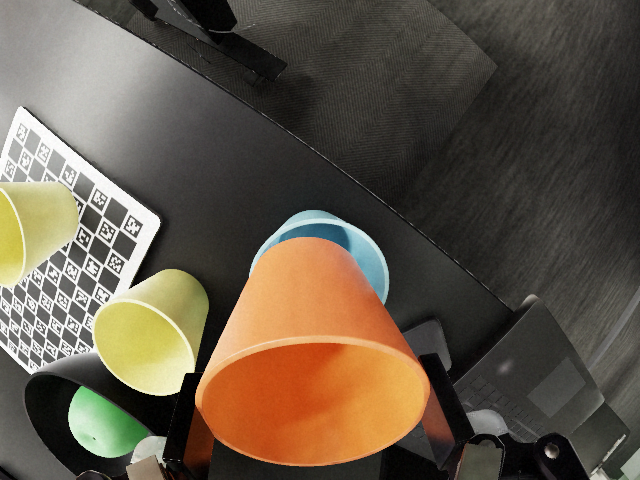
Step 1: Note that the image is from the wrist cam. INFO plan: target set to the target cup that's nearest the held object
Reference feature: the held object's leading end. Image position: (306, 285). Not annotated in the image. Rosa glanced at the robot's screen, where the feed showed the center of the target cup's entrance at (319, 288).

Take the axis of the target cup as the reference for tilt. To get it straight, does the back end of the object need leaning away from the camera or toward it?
Toward the camera

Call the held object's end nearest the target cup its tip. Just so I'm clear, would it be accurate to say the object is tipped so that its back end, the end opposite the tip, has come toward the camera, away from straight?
No

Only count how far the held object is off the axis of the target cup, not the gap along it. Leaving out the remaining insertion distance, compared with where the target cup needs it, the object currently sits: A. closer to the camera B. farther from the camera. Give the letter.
A

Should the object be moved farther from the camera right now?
Yes

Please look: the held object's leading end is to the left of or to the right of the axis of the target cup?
Left

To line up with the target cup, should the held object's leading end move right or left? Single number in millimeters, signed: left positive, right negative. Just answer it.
-7

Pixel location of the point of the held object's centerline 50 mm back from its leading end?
(310, 356)

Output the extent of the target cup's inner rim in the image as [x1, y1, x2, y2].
[253, 223, 384, 343]

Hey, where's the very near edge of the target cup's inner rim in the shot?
(313, 222)

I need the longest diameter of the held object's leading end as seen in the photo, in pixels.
110 px

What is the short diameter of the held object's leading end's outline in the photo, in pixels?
91 px

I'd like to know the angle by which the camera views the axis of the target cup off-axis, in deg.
25 deg

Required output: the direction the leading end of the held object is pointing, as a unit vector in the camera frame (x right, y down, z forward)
[-0.07, -0.44, 0.90]

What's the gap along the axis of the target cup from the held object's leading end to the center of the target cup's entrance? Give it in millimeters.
7 mm

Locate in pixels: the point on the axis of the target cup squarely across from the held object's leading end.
(320, 293)

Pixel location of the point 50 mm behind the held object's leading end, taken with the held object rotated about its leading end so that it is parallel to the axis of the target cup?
(309, 338)

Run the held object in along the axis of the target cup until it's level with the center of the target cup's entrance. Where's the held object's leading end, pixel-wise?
(306, 280)

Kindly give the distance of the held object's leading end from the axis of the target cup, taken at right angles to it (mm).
9 mm
